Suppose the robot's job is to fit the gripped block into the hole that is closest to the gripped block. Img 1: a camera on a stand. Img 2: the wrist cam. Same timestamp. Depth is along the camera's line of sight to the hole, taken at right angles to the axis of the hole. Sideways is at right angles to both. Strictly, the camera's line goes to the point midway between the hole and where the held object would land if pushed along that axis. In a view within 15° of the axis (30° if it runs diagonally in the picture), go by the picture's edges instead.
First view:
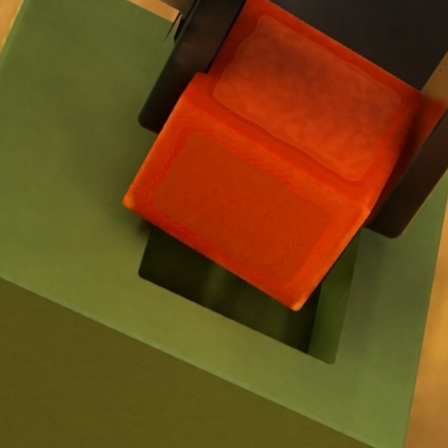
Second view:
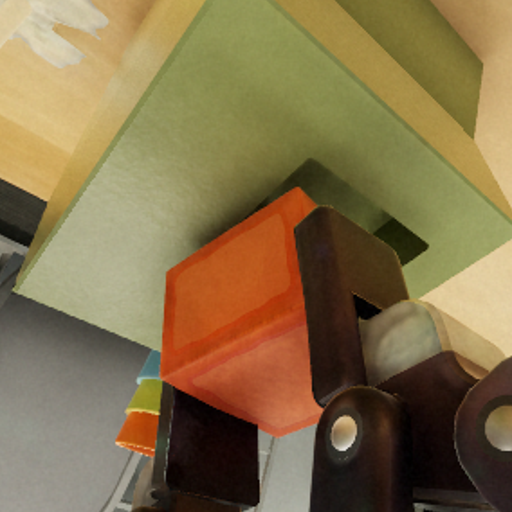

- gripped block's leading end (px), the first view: (246, 197)
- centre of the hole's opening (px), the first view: (255, 247)
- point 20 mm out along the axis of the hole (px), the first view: (302, 176)
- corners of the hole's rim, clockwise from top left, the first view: (180, 134), (364, 221), (333, 366), (135, 275)
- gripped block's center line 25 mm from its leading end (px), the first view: (301, 108)
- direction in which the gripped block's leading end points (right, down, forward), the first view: [-0.39, 0.59, 0.71]
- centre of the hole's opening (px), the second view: (312, 255)
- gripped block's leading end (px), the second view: (281, 274)
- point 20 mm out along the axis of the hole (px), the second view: (320, 321)
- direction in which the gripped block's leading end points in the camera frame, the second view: [-0.05, -0.78, 0.62]
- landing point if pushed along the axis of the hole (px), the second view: (280, 258)
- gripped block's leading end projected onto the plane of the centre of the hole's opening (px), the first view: (234, 215)
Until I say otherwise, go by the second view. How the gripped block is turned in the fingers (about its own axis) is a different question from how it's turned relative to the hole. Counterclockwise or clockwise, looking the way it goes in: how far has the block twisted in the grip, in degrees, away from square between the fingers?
clockwise, 11 degrees
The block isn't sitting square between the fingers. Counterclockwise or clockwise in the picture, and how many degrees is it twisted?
Clockwise, 11°
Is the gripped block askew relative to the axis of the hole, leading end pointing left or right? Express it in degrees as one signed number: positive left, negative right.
+1
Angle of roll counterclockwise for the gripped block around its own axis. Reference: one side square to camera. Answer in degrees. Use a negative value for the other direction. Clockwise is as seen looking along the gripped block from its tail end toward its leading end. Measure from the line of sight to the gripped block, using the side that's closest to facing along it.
+35
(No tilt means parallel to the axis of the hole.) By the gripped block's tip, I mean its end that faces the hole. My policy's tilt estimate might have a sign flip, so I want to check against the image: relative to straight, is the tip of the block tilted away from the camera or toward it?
The tip is tilted toward the camera.
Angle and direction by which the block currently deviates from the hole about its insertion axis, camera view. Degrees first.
10° clockwise
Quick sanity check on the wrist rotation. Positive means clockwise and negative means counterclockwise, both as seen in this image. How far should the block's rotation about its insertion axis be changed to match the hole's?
-10°
